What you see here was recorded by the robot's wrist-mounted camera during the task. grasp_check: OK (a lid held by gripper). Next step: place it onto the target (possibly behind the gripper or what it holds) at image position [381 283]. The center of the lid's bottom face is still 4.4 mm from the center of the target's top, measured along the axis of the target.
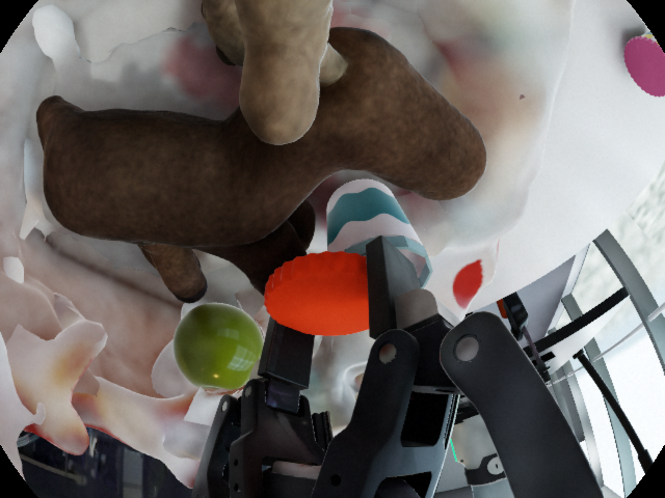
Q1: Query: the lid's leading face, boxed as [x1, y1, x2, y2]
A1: [266, 249, 396, 321]
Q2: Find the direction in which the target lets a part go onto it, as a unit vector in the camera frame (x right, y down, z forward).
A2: [-0.10, -0.73, 0.68]
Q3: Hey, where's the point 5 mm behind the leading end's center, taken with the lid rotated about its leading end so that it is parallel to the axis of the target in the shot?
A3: (332, 303)
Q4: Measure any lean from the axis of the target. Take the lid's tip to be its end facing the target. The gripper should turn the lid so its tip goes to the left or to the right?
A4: So the tip goes to the left.
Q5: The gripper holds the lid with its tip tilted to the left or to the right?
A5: The tip is tilted to the right.
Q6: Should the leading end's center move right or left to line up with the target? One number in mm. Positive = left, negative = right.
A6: -21.0
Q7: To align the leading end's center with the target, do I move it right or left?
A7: Right
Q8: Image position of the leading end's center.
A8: (331, 293)
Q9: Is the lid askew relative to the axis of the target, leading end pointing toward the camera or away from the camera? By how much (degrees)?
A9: 0 degrees
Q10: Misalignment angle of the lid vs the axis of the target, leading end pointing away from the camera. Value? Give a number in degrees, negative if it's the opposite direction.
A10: 0
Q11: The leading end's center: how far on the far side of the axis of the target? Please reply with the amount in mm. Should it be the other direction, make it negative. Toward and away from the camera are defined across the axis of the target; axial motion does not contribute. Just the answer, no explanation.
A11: -6.6
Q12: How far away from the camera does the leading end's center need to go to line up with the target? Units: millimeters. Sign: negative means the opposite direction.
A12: 6.6
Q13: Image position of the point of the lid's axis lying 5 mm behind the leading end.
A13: (331, 304)
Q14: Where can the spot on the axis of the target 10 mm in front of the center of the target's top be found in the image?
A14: (386, 303)
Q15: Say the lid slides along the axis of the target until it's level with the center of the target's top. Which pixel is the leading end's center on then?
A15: (330, 284)
